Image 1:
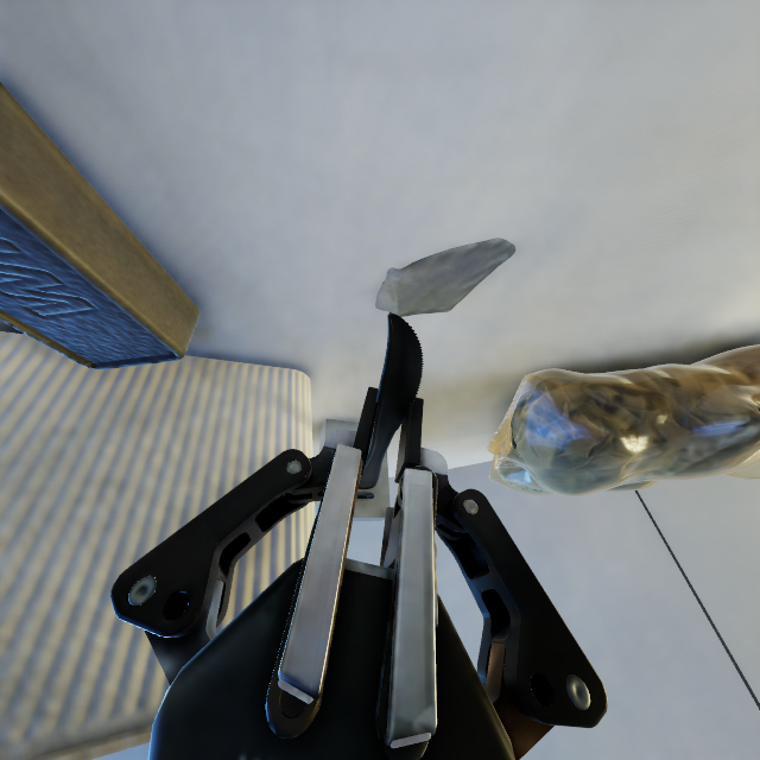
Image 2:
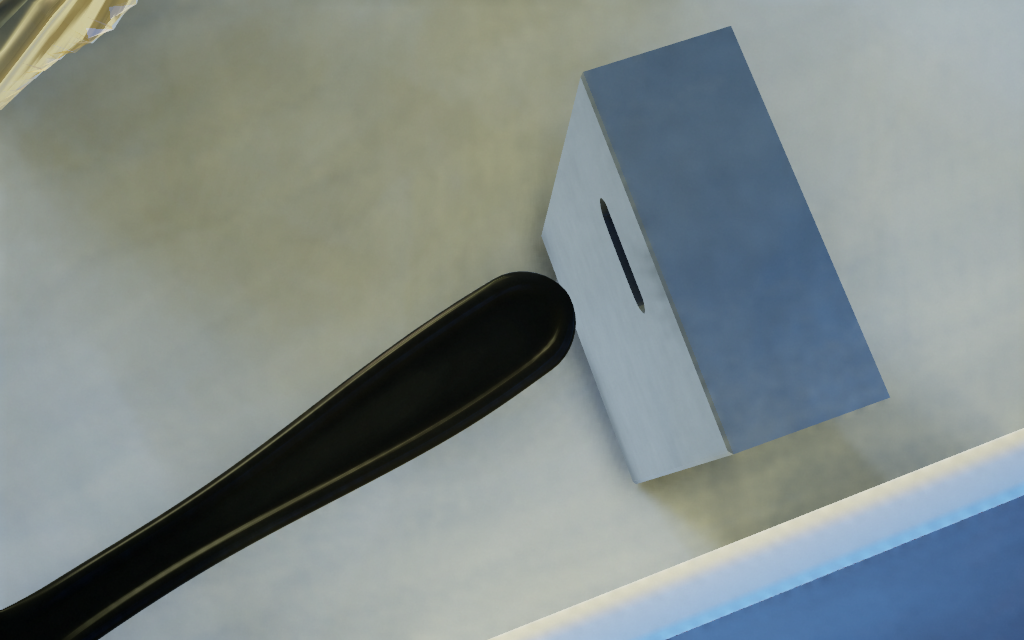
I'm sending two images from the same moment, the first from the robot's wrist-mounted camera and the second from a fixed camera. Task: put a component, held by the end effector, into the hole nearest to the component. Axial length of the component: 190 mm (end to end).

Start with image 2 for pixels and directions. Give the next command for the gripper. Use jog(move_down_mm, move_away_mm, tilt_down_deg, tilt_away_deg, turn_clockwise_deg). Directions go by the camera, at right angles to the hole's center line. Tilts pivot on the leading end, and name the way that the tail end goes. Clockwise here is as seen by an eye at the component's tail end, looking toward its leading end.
jog(-3.2, -3.4, -15, -2, 0)
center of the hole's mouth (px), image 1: (363,495)
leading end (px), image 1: (364,488)
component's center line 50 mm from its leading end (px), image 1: (370,467)
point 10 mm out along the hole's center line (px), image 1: (366,493)
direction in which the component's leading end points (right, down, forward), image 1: [-0.13, 0.62, 0.77]
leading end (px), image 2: (566,293)
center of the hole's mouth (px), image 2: (621,255)
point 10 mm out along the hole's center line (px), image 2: (568,273)
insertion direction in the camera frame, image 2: [0.94, -0.32, 0.11]
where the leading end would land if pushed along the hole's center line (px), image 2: (623,274)
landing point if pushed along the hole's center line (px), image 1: (360,490)
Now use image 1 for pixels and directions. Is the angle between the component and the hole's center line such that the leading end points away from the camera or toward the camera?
away
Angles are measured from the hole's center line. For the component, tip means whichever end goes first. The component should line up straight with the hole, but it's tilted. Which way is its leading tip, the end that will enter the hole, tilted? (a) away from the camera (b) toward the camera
a
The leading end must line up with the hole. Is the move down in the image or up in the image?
down
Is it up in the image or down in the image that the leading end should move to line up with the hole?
down
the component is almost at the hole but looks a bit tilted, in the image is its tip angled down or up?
its tip is angled down.
